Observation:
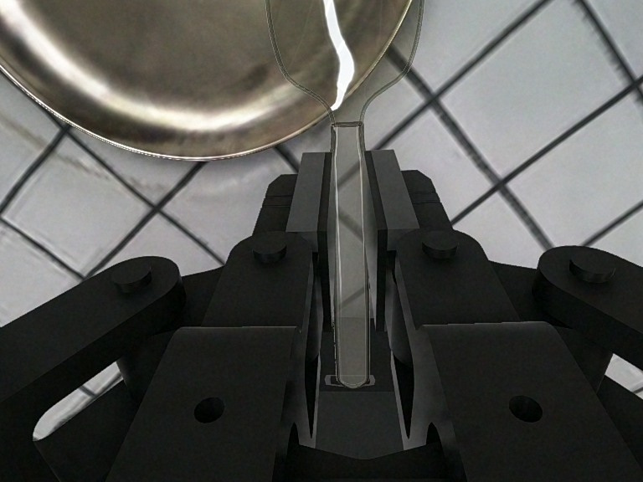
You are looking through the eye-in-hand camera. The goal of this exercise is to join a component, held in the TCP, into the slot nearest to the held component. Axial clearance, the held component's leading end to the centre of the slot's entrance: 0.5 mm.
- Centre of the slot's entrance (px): (349, 380)
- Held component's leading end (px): (353, 388)
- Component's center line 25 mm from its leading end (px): (351, 328)
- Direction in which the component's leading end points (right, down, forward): [0.06, 0.86, 0.50]
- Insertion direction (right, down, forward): [0.03, 0.90, 0.43]
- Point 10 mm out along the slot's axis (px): (349, 356)
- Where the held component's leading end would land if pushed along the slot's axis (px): (353, 389)
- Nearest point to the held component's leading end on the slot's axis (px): (349, 379)

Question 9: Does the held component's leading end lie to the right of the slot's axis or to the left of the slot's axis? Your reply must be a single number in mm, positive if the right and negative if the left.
+1.1

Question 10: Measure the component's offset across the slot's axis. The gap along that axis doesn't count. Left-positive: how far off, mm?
-1.1 mm

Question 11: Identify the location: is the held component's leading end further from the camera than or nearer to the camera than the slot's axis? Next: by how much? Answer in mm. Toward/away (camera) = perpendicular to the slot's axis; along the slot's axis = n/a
3.8 mm nearer

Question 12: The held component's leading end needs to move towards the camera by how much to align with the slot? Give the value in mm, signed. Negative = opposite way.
-3.8

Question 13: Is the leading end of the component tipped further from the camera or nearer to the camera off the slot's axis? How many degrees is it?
5° further

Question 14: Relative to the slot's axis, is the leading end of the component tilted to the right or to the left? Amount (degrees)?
1° right

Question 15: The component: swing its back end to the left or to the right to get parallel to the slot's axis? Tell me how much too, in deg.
1° right
